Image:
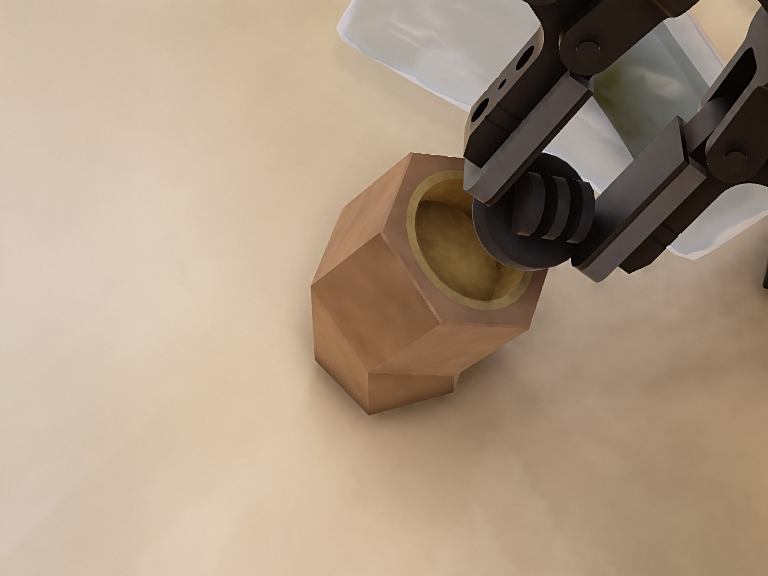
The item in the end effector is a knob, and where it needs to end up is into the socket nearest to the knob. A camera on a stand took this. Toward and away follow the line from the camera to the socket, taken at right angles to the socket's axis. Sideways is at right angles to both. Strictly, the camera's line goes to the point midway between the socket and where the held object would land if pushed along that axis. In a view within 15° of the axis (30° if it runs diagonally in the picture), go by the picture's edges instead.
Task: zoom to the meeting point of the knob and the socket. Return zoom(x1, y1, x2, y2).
zoom(350, 90, 640, 380)
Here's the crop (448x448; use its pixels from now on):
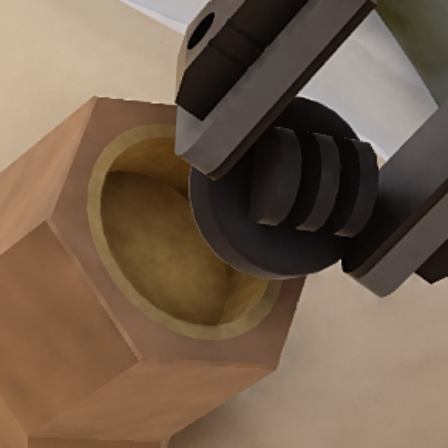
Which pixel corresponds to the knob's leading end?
(268, 191)
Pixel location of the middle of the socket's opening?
(187, 230)
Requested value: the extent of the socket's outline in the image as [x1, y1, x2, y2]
[100, 137, 272, 325]
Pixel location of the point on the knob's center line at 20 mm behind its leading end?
(328, 176)
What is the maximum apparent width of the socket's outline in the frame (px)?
204 px
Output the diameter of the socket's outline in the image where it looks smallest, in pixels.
151 px
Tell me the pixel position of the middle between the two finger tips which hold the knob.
(308, 166)
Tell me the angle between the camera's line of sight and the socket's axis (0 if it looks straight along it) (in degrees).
42 degrees
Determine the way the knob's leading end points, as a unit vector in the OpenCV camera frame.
[-0.36, 0.07, 0.93]
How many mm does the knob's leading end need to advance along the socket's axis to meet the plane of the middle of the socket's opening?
9 mm
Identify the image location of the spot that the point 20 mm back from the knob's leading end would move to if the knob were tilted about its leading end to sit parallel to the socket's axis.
(346, 135)
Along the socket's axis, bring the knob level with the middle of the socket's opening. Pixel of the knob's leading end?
(235, 214)
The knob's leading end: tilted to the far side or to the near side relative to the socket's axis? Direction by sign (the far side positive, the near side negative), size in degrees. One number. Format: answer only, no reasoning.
19
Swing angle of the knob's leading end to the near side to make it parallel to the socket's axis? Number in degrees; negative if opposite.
19
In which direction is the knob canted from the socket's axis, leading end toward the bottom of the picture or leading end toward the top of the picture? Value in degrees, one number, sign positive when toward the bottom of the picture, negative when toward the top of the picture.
-9
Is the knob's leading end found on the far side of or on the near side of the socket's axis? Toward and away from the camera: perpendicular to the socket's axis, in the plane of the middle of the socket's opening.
Far side
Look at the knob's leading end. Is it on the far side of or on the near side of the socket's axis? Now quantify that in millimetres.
Far side, 10 mm
